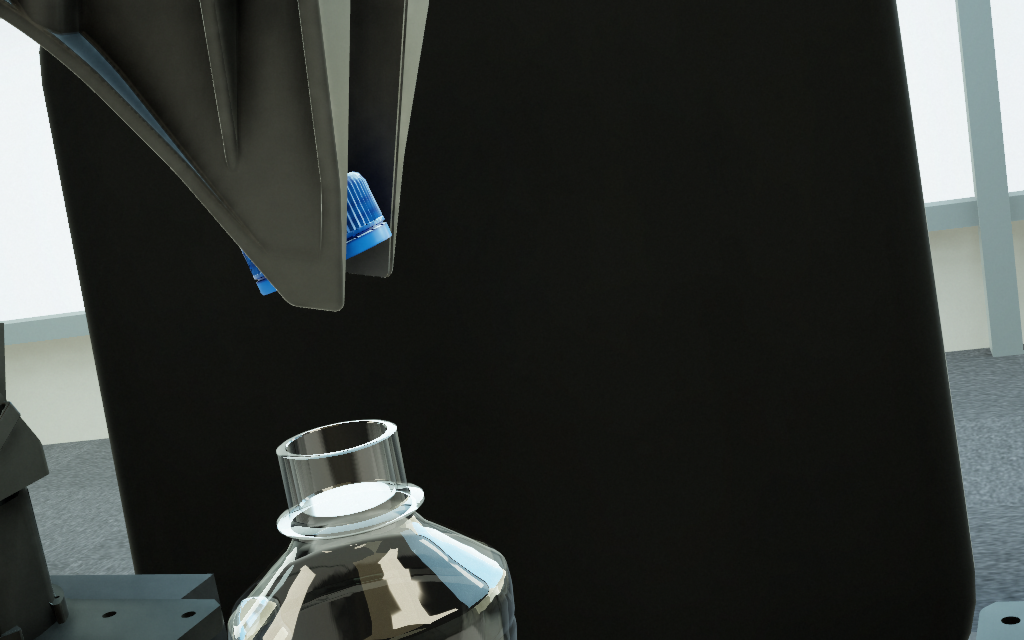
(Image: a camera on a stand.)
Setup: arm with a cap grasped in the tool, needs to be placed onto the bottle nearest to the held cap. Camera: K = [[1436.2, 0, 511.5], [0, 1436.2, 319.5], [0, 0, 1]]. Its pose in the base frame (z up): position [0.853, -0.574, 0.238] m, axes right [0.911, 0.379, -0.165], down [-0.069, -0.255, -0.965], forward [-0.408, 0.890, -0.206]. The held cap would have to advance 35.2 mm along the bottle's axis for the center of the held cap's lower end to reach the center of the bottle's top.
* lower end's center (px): (327, 265)
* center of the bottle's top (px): (336, 437)
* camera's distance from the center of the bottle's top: 31.7 cm
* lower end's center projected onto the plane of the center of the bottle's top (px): (356, 414)

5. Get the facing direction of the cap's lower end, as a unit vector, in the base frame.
[0.26, 0.04, -0.96]

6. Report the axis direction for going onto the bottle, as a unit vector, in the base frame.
[0.00, 0.00, -1.00]

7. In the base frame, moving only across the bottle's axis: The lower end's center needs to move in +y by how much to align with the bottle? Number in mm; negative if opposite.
-16.6

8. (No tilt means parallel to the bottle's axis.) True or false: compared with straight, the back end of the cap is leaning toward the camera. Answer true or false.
false

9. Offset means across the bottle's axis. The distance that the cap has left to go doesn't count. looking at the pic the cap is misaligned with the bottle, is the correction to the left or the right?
to the left

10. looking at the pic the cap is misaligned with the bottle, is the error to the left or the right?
to the right

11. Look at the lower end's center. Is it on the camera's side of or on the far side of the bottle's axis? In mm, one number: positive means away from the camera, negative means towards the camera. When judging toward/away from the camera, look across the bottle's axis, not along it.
16.2

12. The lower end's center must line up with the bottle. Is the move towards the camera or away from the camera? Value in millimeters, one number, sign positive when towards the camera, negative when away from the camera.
16.2

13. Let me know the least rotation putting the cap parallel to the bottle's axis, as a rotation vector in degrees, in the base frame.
[-2, 15, 0]

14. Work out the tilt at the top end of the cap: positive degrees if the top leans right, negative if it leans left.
-14°
